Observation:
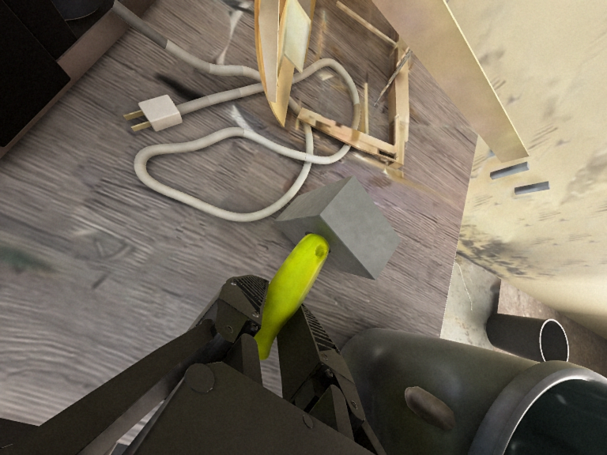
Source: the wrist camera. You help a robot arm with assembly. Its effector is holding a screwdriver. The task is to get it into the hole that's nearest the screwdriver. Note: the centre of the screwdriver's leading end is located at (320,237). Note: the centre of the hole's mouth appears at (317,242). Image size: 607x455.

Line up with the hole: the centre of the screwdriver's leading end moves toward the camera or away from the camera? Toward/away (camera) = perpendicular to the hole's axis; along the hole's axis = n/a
away
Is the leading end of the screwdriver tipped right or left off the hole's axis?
left
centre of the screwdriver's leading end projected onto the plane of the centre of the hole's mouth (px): (321,237)
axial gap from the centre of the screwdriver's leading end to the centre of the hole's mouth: 0.7 mm
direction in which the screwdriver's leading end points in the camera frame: [0.54, -0.79, 0.31]
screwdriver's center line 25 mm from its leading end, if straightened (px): (300,262)
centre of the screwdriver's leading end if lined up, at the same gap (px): (317,243)
